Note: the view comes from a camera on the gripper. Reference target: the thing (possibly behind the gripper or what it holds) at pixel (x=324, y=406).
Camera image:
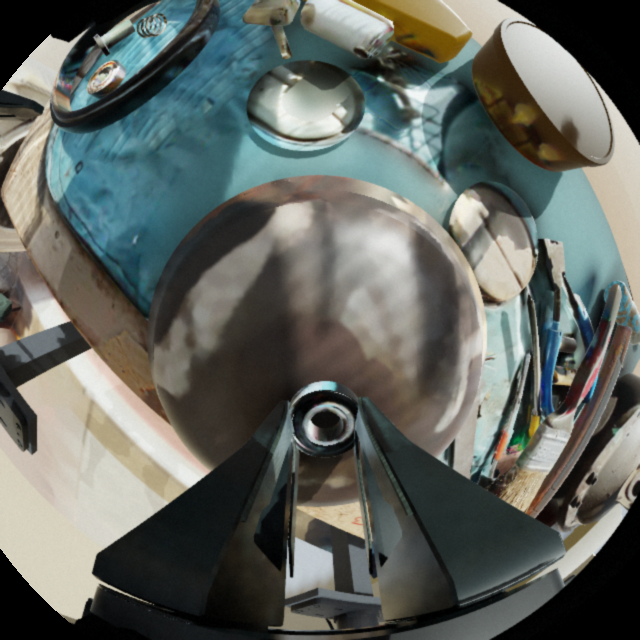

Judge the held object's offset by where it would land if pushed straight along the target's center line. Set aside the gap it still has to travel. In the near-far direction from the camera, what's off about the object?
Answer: It's too far from the camera.

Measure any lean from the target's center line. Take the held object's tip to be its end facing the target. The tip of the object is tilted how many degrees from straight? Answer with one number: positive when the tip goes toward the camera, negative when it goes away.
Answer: -5.0°

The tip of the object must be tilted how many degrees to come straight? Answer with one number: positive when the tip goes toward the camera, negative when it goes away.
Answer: +5.0°

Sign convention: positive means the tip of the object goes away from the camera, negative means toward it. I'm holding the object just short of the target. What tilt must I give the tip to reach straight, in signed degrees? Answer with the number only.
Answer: -5.0
